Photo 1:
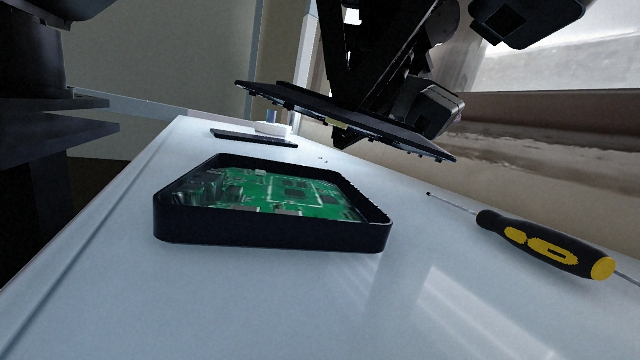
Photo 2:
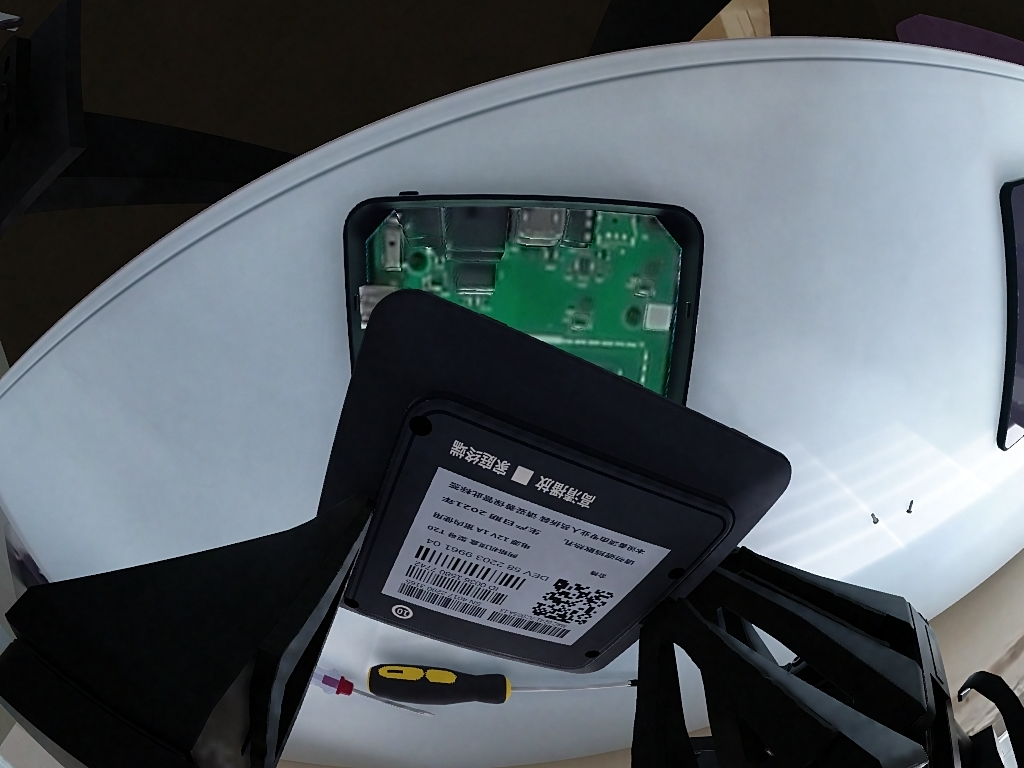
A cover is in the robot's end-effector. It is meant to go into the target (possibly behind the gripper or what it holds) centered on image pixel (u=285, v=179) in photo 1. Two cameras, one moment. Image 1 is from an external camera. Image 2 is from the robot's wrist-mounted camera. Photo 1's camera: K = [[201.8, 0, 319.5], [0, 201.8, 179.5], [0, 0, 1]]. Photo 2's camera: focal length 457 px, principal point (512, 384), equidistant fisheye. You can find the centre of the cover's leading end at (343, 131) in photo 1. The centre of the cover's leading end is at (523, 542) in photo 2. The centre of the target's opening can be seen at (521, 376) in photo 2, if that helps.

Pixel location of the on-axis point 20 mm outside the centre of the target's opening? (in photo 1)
(290, 150)
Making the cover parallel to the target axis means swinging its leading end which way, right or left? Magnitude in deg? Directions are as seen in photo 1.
7° right
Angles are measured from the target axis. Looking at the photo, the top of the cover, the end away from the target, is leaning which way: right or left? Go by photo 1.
right
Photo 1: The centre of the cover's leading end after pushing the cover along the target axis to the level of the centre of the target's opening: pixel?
(330, 185)
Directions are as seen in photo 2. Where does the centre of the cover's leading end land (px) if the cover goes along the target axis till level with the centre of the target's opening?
(522, 469)
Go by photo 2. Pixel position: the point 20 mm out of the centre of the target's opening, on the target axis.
(522, 400)
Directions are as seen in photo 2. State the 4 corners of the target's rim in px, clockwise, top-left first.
(345, 204), (702, 211), (662, 516), (372, 512)
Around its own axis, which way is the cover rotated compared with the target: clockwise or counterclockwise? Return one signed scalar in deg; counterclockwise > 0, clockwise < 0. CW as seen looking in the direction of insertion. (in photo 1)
-23
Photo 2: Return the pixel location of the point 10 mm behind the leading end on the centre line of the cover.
(522, 571)
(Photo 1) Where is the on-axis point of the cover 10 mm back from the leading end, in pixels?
(348, 116)
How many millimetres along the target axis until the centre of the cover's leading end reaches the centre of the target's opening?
39 mm
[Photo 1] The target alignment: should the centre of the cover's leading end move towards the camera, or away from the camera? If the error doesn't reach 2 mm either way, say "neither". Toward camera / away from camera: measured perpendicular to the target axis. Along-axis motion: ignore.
towards
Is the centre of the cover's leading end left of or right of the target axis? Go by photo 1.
right
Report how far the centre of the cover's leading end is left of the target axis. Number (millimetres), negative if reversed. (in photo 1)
-32
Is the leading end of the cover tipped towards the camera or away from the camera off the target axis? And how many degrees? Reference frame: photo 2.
7° towards
